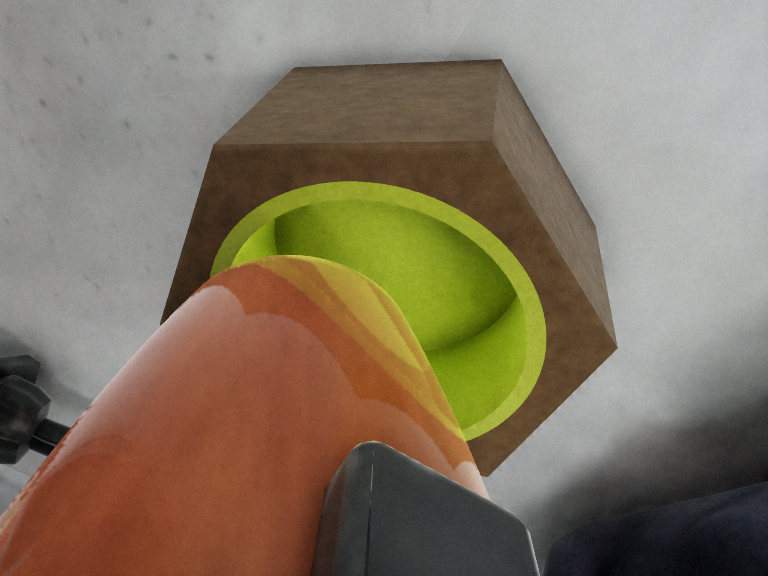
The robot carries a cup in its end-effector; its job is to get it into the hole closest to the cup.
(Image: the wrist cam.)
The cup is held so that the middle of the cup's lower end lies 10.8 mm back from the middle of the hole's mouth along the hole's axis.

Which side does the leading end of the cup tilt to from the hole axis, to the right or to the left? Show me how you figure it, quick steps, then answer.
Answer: Leading end at (297, 349)
30 mm back along its center line: (280, 464)
If it were straight, that would be at (246, 461)
The difference has a component of 33.6 px to the right
At about 5.76 px/mm, that's 33.6 / 5.76 = 5.8 mm
Its rear end leans asin(5.8 / 30) = 11° that way, so its leading end points to the left
Answer: Left

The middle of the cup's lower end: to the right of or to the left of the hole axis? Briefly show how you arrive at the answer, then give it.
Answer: Leading end at (297, 349), hole at (370, 337)
Gap along the axis ≈ 10.8 mm
Pushed straight in, it lands at (311, 318)
Its miss has a component of 62.2 px to the left
Scale that way ≈ 4.4 px/mm
Offset = 62.2 / 4.4 = 14.1 mm
Answer: Left

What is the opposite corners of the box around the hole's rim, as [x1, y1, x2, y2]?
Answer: [224, 199, 527, 441]

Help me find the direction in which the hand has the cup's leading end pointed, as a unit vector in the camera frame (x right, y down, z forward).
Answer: [-0.02, -0.59, 0.81]

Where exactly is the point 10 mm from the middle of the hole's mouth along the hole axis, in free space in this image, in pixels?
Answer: (361, 367)
